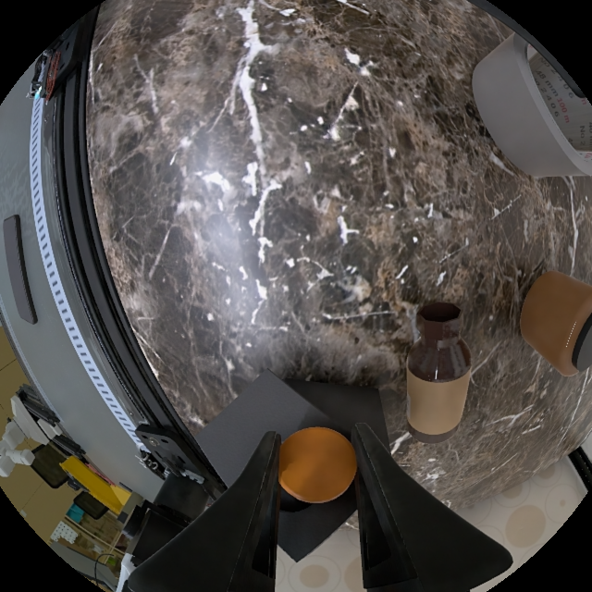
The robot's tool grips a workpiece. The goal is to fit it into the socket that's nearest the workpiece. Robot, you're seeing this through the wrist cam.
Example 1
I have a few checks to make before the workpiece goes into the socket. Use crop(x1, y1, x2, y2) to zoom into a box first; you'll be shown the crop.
crop(160, 322, 430, 592)
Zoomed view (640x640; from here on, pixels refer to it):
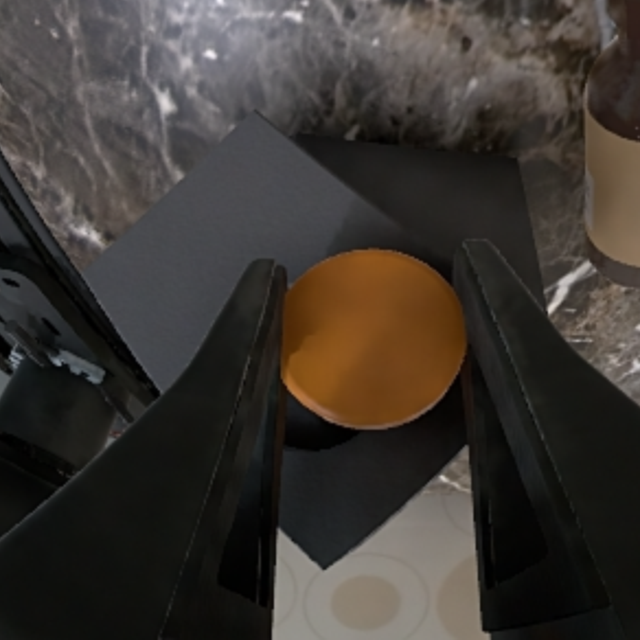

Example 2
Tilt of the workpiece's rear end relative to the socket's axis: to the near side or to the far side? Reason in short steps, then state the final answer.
Leading end at (371,348)
10 mm back along its center line: (369,337)
If it were straight, that would be at (358,341)
The difference has a component of 8.5 px to the near side
At about 5.57 px/mm, that's 8.5 / 5.57 = 1.5 mm
Its rear end leans asin(1.5 / 10) = 9° that way, so its leading end points to the far side
So: Near side

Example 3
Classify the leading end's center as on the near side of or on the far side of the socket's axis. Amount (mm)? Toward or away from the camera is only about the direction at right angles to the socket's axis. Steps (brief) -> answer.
Leading end at (371,348), socket at (300,365)
Gap along the axis ≈ 3.6 mm
Pushed straight in, it lands at (376,349)
Its miss has a component of 64.0 px to the near side
Scale that way ≈ 4.89 px/mm
Offset = 64.0 / 4.89 = 13.1 mm
So: Near side, 13.1 mm

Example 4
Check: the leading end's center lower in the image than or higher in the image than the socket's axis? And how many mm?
Higher, 8.1 mm

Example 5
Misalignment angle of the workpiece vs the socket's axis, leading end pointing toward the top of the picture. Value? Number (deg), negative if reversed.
-8

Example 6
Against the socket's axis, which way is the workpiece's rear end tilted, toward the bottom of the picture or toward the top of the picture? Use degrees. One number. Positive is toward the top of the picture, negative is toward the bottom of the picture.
8
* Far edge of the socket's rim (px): (223,334)
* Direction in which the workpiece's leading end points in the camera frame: [0.11, 0.79, 0.61]
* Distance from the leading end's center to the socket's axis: 15.4 mm
